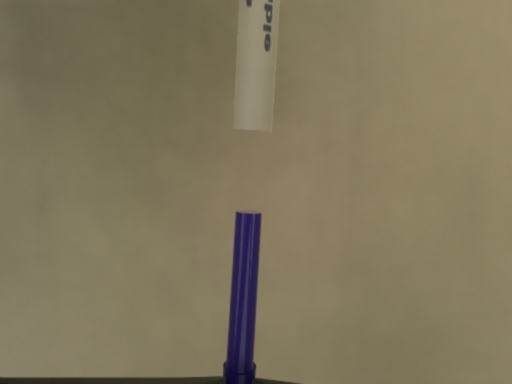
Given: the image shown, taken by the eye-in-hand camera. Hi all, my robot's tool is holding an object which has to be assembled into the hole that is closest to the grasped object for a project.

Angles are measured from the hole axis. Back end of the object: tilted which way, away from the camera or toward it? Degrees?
Toward the camera, 5°
